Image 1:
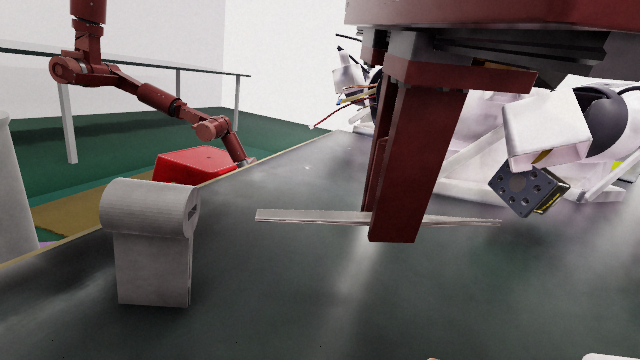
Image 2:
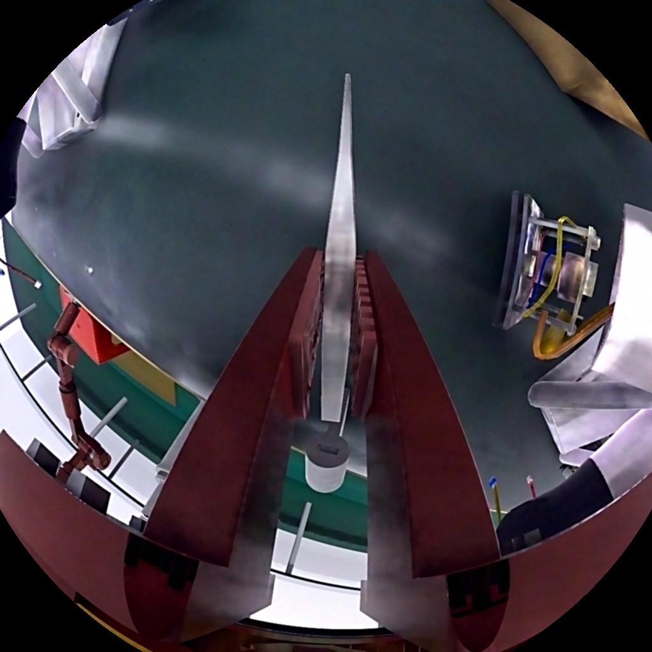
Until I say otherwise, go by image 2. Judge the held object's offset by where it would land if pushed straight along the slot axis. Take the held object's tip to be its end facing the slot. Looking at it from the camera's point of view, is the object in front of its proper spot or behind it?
front
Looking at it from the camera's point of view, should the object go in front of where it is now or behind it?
behind
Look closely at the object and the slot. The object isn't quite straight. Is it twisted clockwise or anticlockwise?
anticlockwise
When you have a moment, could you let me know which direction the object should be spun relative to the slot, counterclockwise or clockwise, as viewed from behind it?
Clockwise
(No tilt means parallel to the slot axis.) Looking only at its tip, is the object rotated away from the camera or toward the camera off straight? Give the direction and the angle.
Away from the camera, 4°
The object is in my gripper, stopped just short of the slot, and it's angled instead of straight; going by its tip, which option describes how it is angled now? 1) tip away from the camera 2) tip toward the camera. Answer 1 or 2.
1
